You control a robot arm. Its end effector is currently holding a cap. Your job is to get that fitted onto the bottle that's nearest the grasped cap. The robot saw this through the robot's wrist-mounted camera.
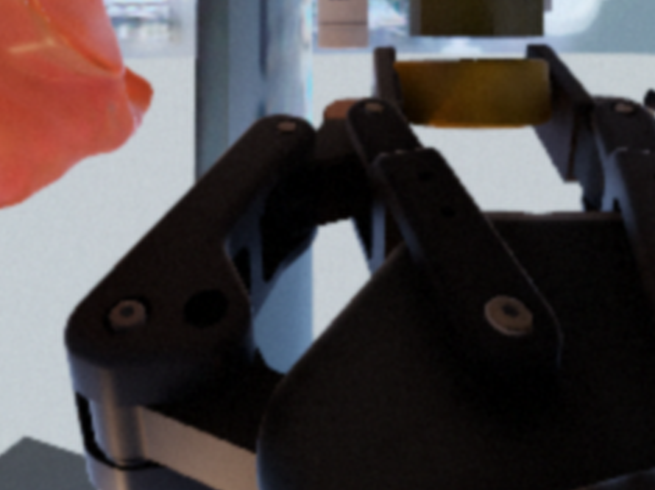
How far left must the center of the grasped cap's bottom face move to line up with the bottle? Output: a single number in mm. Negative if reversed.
-2.4
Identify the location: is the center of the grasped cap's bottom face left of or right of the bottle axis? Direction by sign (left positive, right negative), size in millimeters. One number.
2.4
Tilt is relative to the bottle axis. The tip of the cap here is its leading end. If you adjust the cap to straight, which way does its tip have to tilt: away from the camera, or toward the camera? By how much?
Toward the camera, 3 degrees
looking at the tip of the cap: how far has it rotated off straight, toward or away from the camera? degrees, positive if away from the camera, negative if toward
+3°
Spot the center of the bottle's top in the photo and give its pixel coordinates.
(475, 36)
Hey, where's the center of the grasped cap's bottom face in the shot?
(467, 58)
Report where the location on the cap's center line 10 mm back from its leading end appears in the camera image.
(468, 96)
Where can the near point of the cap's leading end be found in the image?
(466, 59)
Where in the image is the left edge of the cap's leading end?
(391, 58)
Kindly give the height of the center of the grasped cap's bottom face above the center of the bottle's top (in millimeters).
6.0
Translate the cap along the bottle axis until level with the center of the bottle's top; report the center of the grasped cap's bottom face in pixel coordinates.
(466, 36)
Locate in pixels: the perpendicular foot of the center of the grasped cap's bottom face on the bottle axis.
(476, 58)
